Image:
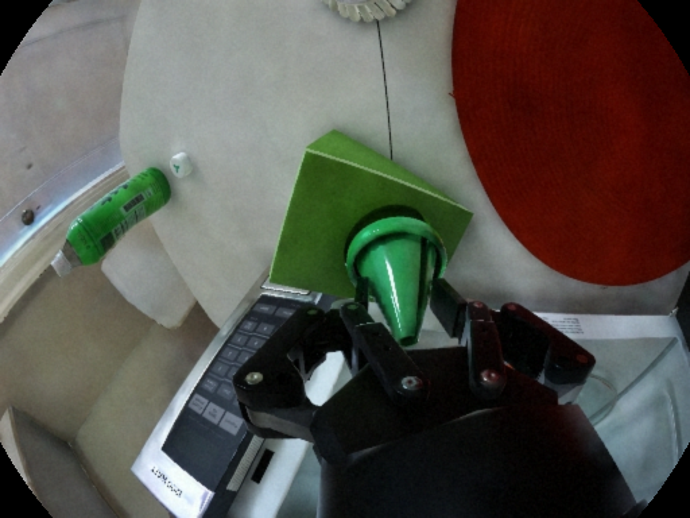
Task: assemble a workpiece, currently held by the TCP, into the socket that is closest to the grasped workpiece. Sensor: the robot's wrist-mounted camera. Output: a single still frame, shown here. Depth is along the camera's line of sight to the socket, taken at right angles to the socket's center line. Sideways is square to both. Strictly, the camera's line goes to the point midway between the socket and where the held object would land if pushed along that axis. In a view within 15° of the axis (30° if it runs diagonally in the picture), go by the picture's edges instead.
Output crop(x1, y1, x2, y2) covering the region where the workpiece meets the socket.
crop(310, 150, 560, 400)
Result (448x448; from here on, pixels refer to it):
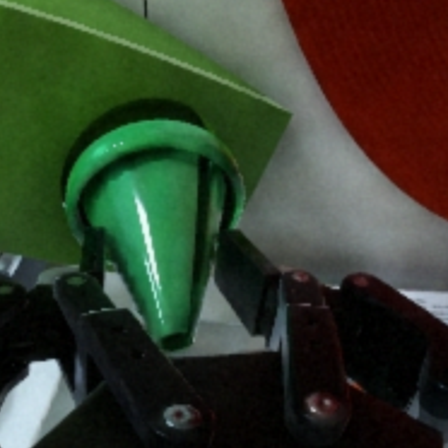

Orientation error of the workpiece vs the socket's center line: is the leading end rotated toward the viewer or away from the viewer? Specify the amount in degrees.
Toward, 2 deg
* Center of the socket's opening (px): (145, 179)
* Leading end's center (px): (154, 194)
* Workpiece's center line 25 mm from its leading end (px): (161, 239)
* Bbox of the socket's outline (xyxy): [61, 98, 221, 249]
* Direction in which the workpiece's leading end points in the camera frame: [0.04, -0.64, 0.76]
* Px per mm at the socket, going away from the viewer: 2.0
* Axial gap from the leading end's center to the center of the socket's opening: 10.4 mm
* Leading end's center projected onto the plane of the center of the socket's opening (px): (146, 182)
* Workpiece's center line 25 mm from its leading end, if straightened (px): (177, 228)
